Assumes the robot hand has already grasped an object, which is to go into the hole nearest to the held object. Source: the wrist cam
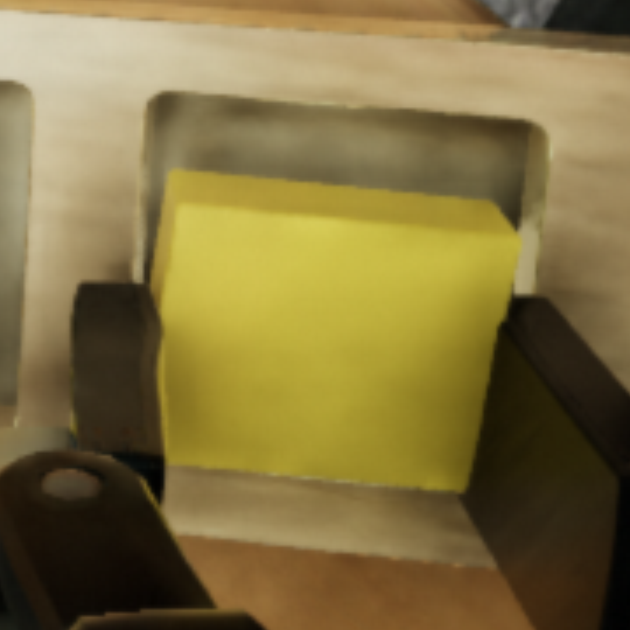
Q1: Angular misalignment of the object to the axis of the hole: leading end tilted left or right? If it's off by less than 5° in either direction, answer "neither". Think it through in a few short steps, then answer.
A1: Leading end at (307,307)
10 mm back along its center line: (325,350)
If it were straight, that would be at (309,336)
The difference has a component of 16.1 px right
At about 10.99 px/mm, that's 16.1 / 10.99 = 1.5 mm
Its back end leans asin(1.5 / 10) = 9° that way, so its leading end points left
Final answer: left

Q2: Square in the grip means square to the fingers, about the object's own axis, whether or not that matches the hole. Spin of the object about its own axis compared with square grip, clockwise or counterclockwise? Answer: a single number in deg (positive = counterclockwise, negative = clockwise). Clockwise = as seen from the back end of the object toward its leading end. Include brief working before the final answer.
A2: Across its leading end, its midline runs from (145,291) to (469,323)
Square in the fingers, that would run from (144,302) to (471,313)
So it's rolled about 4° clockwise
Final answer: -4

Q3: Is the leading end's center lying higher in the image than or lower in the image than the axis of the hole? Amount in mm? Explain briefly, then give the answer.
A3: Leading end at (307,307), hole at (329,293)
Gap along the axis ≈ 3.9 mm
Pushed straight in, it lands at (307,297)
Its miss has a component of 4.9 px down in the image
Scale that way ≈ 9.72 px/mm
Offset = 4.9 / 9.72 = 0.5 mm
Final answer: 0.5 mm lower

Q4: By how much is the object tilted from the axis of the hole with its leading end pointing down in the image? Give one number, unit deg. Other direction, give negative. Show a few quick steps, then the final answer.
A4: Leading end at (307,307)
10 mm back along its center line: (325,350)
If it were straight, that would be at (309,336)
The difference has a component of 14.0 px down in the image
At about 10.5 px/mm, that's 14.0 / 10.5 = 1.3 mm
Its back end leans asin(1.3 / 10) = 7° that way, so its leading end points up in the image
Final answer: -7

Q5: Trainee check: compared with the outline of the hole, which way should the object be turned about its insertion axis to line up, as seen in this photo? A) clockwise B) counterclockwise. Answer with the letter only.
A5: B

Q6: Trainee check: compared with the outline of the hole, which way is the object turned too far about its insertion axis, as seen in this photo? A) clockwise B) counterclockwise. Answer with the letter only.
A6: A

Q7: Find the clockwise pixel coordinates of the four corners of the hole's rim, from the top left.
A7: (146,88), (551,120), (512,499), (120,456)

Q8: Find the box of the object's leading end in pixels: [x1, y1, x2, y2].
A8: [129, 165, 493, 443]

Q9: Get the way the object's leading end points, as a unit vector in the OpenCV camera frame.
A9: [0.00, -0.27, 0.96]

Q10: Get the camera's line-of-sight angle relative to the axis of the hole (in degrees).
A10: 15

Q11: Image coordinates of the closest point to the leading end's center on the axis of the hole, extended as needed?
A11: (330,303)
